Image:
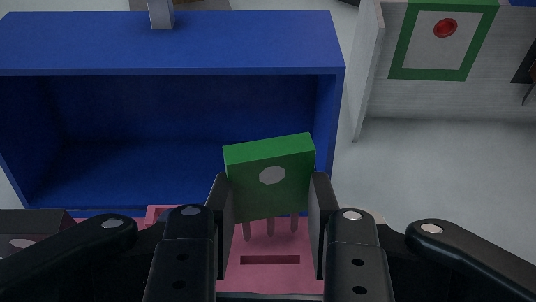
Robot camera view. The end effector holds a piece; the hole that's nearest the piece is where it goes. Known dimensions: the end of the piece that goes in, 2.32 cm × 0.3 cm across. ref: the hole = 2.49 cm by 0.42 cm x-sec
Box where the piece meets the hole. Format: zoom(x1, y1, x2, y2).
zoom(150, 102, 350, 302)
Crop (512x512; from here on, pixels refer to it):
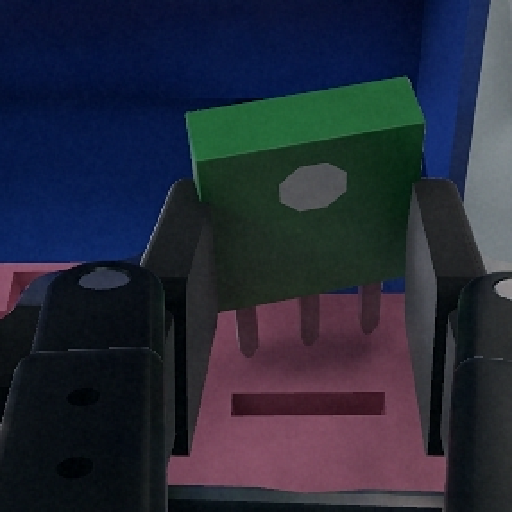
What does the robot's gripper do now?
Tilt the piece's top 3 degrees to the near side, pivoting on its lower end. Roll it 12 degrees clockwise, as seen from its top. Move the piece 10 mm to the near side. Then slide it straight in.
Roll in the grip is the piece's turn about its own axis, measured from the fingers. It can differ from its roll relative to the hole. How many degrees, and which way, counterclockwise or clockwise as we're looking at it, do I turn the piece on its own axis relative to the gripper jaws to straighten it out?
14 degrees clockwise
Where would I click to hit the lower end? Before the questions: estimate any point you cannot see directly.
(308, 343)
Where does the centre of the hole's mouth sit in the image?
(308, 404)
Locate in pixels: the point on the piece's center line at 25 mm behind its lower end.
(307, 251)
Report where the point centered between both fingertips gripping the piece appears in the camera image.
(312, 241)
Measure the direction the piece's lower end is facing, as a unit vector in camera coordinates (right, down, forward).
[0.01, 0.69, 0.73]
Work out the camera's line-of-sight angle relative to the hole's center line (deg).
25
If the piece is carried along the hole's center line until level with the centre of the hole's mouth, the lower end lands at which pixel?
(308, 350)
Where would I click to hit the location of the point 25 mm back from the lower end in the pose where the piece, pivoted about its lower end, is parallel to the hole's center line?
(309, 260)
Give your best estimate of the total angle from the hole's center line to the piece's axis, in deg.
4
